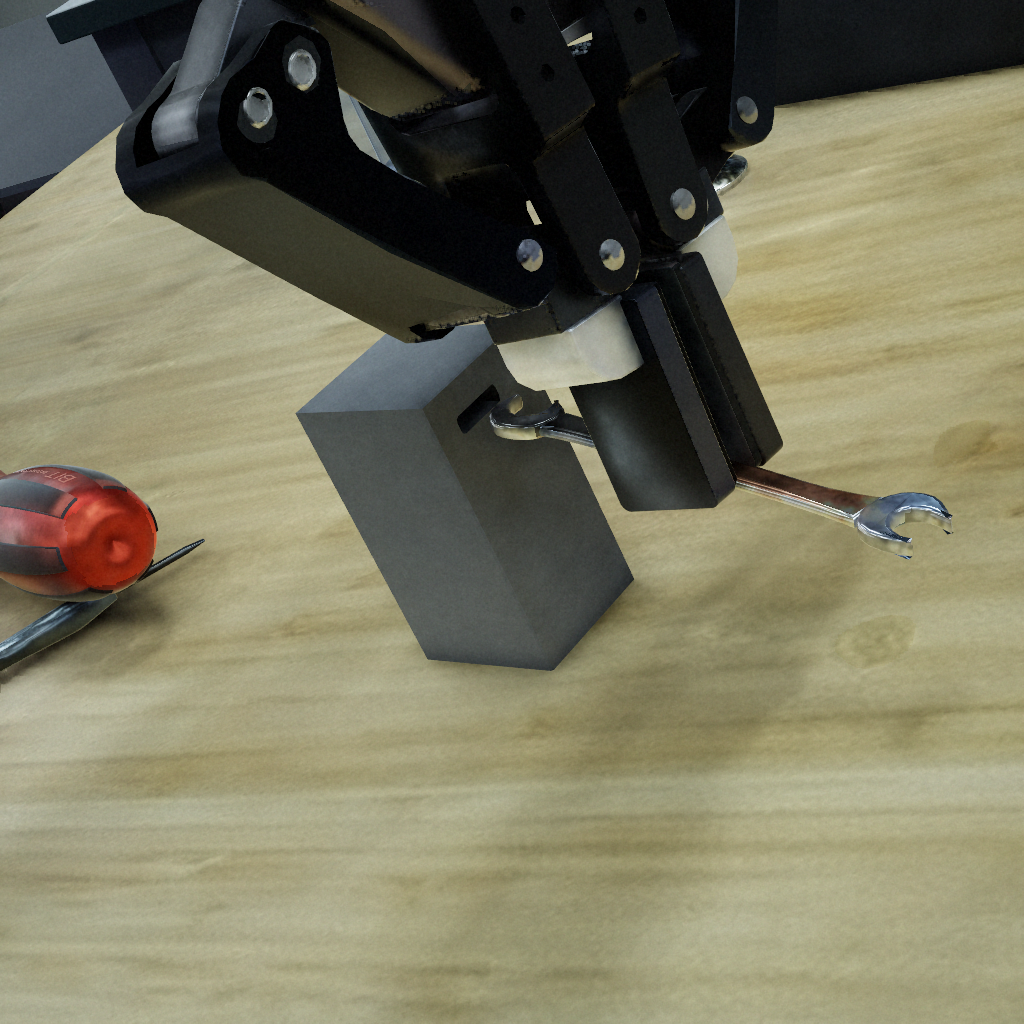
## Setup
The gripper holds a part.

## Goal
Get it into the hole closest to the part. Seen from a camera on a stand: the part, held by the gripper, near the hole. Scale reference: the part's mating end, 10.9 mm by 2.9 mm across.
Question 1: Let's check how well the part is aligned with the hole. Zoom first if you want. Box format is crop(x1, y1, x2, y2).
crop(420, 280, 640, 500)
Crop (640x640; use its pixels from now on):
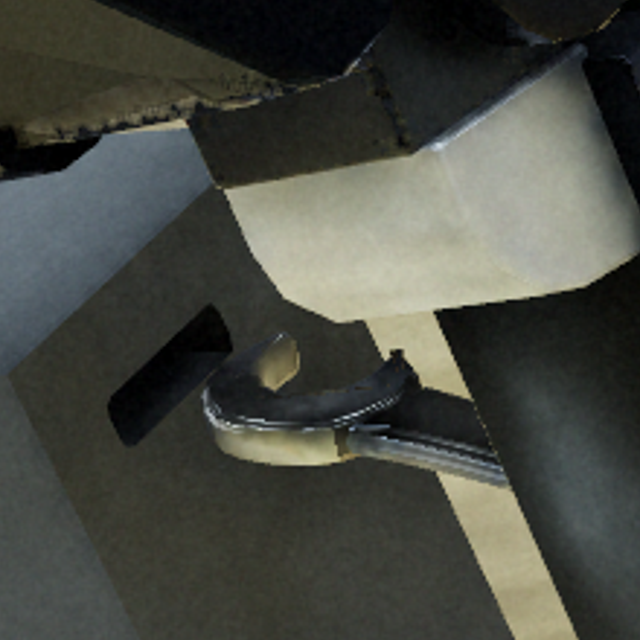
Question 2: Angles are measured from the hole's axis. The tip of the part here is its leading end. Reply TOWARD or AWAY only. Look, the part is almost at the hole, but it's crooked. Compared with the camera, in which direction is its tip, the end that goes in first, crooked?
TOWARD
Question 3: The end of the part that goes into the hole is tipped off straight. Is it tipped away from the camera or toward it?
toward
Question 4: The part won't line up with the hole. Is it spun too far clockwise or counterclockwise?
It's spun 2° too far clockwise.
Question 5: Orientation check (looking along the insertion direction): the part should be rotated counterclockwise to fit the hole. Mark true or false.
True
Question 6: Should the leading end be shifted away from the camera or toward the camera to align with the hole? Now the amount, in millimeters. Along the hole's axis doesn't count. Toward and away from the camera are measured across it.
0.0 mm
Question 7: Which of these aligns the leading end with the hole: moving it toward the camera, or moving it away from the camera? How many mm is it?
0.0 mm
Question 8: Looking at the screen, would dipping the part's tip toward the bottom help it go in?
Yes
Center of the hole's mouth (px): [170, 375]
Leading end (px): [228, 376]
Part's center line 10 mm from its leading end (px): [354, 410]
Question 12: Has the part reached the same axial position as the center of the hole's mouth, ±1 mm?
No
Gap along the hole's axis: 5.0 mm
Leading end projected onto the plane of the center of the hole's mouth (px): [170, 378]
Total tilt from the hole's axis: 14°
